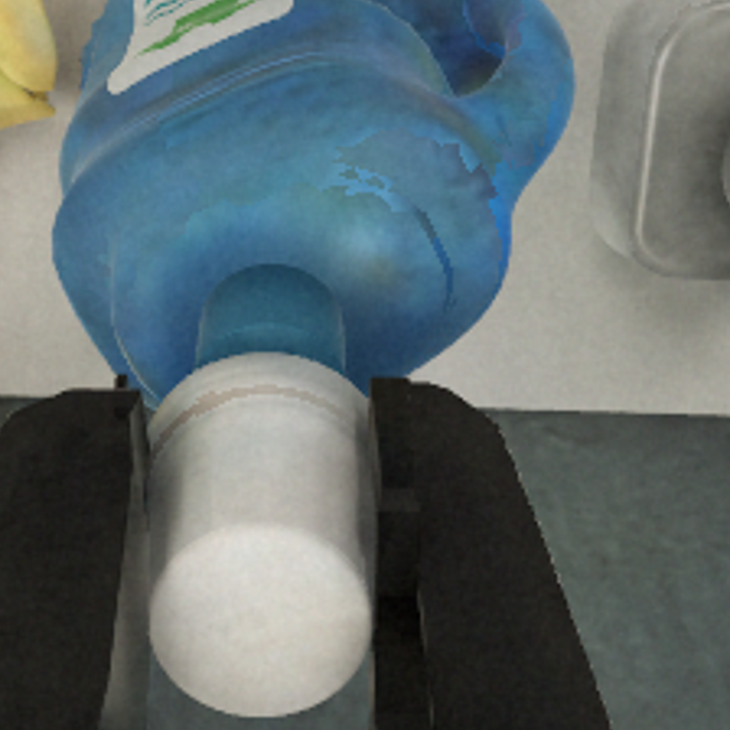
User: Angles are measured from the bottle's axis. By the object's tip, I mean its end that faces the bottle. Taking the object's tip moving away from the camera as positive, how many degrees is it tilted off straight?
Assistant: 4°
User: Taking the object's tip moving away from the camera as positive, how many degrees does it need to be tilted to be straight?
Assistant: -4°
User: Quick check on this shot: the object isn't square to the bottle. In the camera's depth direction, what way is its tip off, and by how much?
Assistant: Away from the camera, 4°
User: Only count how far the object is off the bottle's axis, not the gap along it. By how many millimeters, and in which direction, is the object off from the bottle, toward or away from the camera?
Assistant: 7 mm away from the camera
